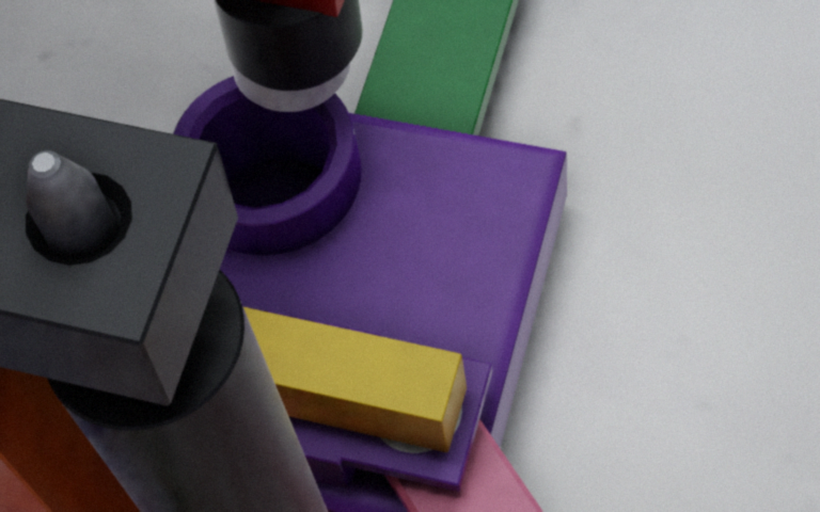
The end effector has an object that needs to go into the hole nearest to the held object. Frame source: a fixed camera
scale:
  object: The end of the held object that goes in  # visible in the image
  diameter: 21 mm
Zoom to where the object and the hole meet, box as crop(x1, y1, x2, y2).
crop(100, 0, 460, 360)
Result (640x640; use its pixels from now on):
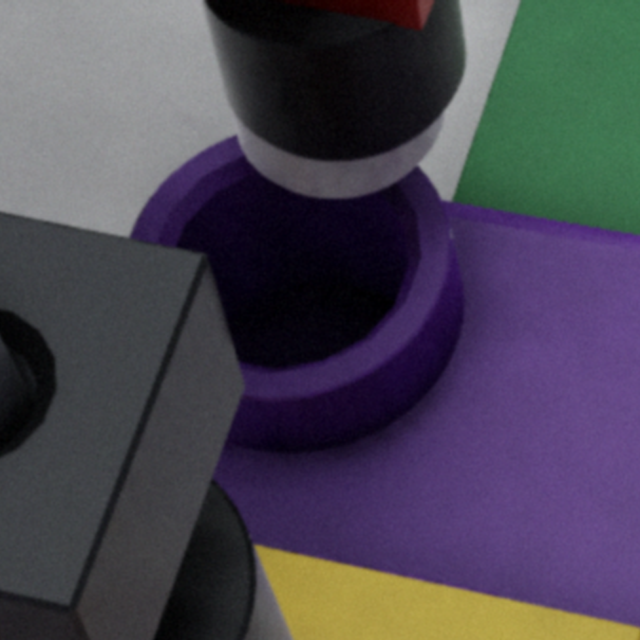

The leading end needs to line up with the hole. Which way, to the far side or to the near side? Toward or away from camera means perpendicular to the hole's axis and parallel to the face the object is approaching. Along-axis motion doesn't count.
Near side

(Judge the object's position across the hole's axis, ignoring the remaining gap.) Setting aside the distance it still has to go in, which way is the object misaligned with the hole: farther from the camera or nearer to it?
Farther

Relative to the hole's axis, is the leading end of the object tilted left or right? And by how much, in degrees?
Left, 3°

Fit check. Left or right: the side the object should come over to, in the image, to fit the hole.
Left

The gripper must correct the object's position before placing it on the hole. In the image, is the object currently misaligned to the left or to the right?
To the right

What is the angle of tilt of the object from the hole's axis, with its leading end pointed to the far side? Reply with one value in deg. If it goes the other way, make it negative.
-3
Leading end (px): (343, 126)
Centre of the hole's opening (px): (286, 256)
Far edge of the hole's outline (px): (257, 154)
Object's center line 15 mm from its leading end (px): (322, 26)
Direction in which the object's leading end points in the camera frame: [0.07, 0.54, 0.84]
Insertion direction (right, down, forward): [0.09, 0.49, 0.87]
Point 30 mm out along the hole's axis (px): (228, 78)
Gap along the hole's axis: 8.7 mm
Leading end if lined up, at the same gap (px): (270, 208)
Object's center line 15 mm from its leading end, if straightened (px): (317, 35)
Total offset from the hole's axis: 11.7 mm
